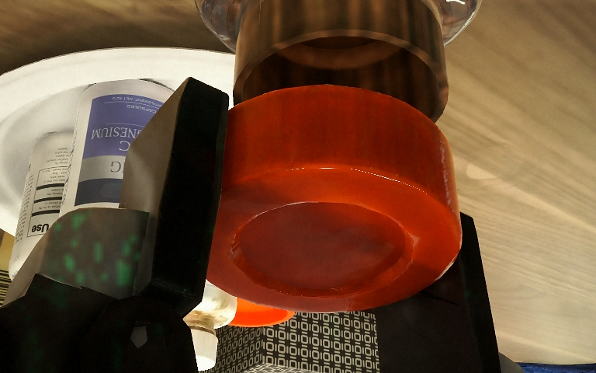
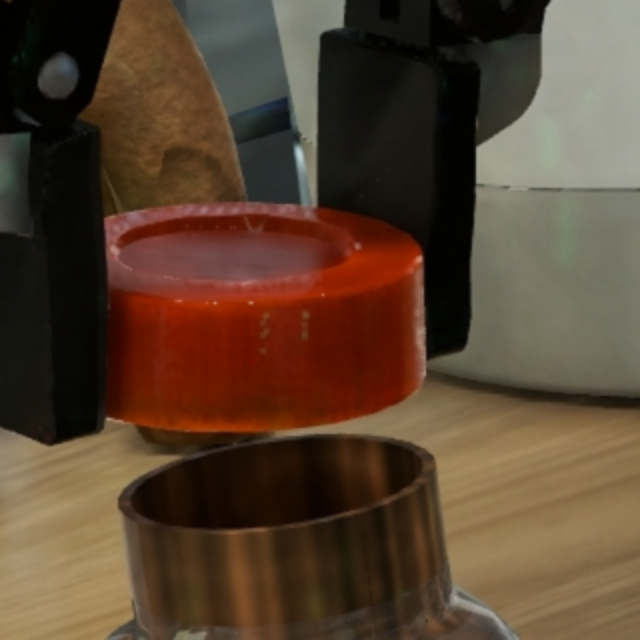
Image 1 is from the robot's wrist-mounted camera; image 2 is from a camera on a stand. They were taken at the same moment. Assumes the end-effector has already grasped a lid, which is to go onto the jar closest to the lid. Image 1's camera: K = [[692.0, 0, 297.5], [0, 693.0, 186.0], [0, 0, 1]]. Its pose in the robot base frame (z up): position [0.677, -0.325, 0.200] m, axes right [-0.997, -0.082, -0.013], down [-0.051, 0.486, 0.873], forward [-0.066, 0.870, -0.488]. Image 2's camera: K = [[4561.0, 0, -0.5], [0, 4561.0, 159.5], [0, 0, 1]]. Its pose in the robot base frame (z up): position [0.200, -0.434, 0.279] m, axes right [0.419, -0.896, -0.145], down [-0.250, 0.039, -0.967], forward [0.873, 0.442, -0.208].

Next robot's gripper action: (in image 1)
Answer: Swing the lid's back end 7 degrees to the far side, pivoting on its leading end. Shift the lid 3.3 mm right and 4.1 mm to the near side. Then guide it straight on.
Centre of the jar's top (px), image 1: (339, 103)
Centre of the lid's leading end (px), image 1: (321, 176)
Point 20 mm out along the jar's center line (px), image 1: (341, 205)
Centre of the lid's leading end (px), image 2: (234, 375)
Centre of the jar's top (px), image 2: (276, 482)
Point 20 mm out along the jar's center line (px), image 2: (253, 315)
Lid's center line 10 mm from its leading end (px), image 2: (233, 292)
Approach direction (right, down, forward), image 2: [0.14, 0.97, 0.21]
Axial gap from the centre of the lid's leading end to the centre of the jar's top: 12.1 mm
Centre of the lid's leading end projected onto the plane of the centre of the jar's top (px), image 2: (248, 475)
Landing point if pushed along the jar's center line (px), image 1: (321, 117)

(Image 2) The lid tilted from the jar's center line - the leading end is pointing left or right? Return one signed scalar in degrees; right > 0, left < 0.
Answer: -7

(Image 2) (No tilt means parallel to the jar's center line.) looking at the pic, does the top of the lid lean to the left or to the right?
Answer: right
